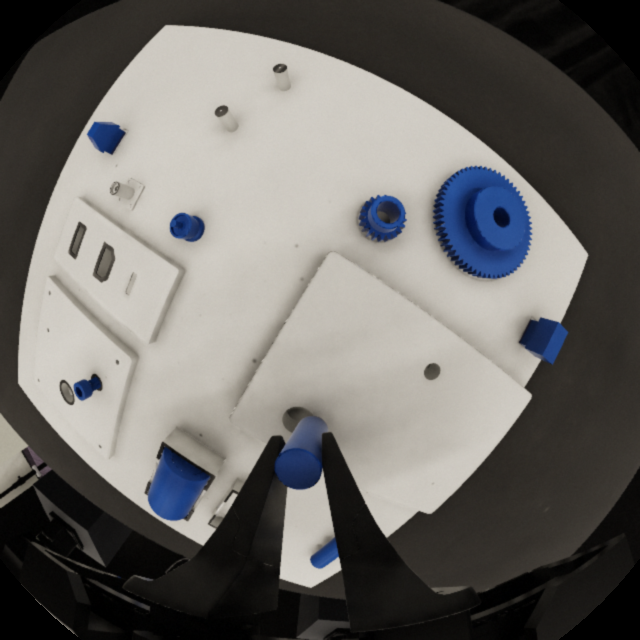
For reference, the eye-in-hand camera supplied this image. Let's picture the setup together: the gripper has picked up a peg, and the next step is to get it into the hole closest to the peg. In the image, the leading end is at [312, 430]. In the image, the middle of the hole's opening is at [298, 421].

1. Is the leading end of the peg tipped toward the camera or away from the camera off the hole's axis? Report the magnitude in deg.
Away, 15.4°
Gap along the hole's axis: 5 mm
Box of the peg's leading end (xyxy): [297, 415, 328, 445]
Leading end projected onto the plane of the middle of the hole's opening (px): [313, 425]
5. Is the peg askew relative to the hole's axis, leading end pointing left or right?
Right
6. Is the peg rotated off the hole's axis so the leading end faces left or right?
Right
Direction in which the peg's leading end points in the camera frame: [0.08, 0.12, 0.99]
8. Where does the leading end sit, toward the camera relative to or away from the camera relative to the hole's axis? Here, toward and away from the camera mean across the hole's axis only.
Away
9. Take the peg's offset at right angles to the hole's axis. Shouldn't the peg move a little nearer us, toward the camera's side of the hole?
Yes
